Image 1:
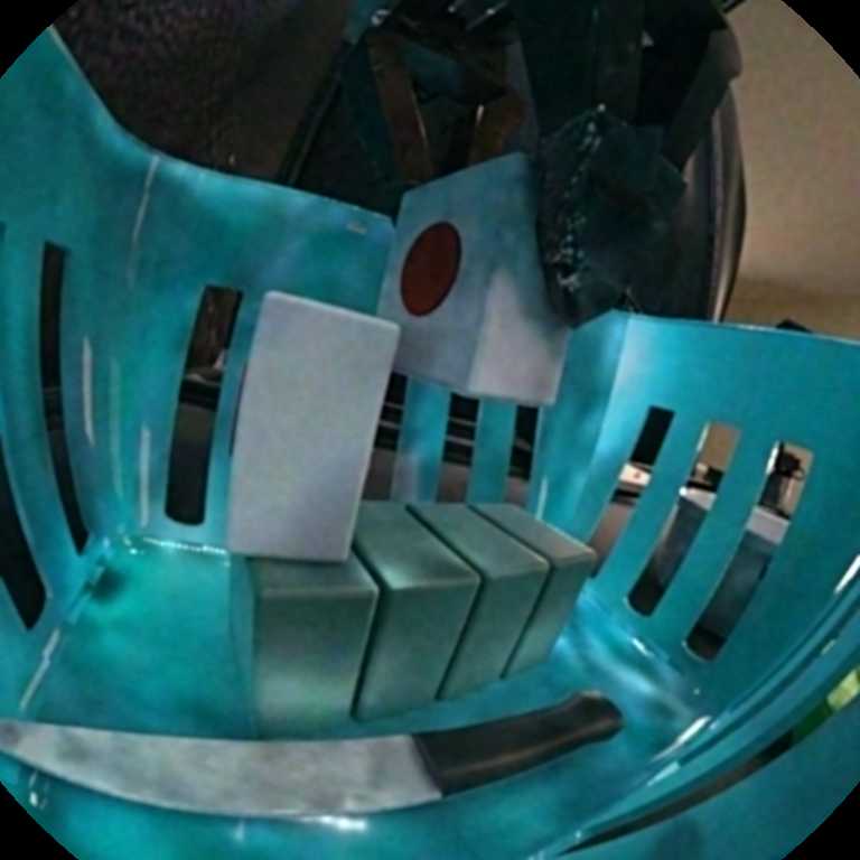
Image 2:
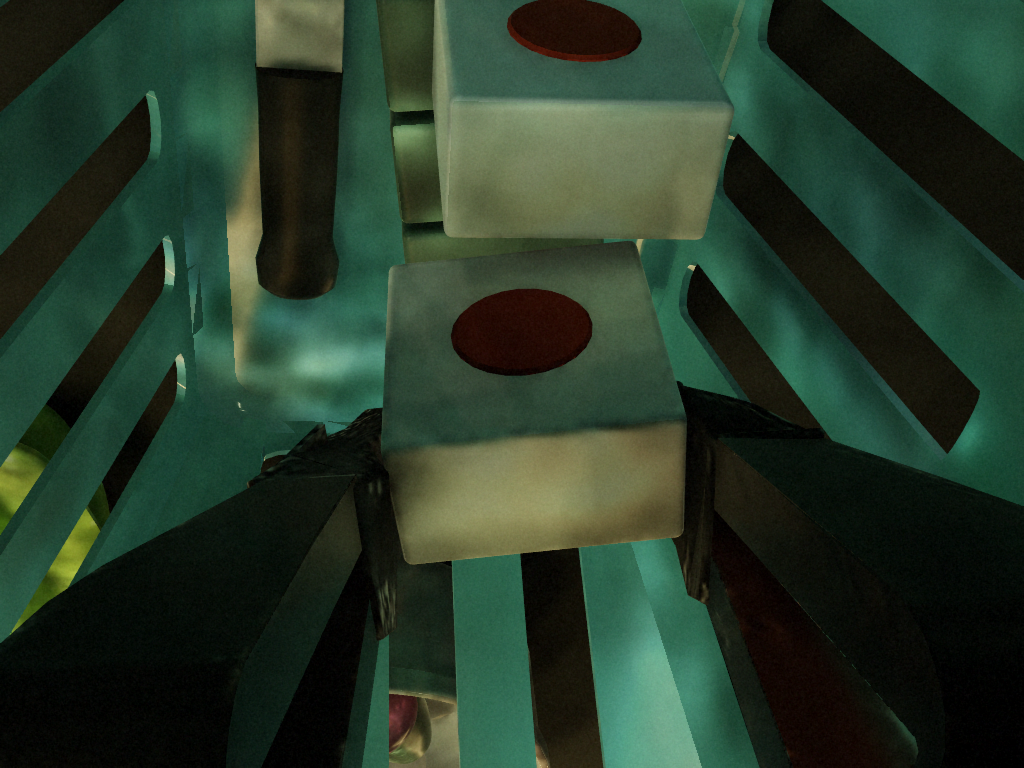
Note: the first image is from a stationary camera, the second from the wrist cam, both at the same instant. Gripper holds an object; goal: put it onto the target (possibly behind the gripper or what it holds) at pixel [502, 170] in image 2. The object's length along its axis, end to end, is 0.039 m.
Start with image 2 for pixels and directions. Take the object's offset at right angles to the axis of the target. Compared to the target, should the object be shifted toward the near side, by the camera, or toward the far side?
Toward the near side, 3 mm.

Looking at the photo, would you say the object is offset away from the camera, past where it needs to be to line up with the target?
Yes

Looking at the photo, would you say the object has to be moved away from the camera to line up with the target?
No

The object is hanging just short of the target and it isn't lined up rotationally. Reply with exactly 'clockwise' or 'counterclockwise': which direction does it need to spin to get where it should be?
clockwise

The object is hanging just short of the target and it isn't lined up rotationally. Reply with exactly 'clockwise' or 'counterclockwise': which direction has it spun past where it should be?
counterclockwise

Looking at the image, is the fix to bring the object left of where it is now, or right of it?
The fix is to bring it right.

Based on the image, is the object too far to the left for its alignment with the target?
Yes

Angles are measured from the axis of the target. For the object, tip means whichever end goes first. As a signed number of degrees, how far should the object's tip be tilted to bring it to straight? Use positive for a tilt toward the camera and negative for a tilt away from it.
+4°

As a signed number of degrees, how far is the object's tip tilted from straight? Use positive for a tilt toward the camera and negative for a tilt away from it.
-4°

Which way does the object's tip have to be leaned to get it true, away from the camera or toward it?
Toward

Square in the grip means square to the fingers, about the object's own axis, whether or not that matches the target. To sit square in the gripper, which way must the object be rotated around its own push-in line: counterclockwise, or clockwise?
It must be rotated clockwise, by 2 degrees.

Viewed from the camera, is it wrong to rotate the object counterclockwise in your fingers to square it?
Yes
